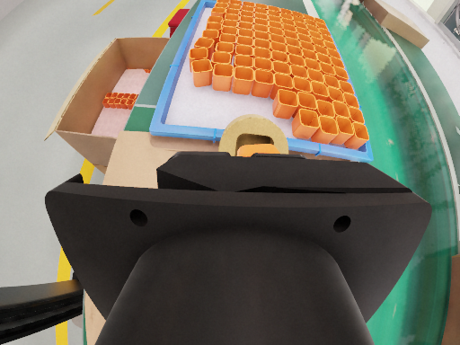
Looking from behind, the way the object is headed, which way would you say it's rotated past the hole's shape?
Counterclockwise.

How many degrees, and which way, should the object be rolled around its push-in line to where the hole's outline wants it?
11° clockwise.
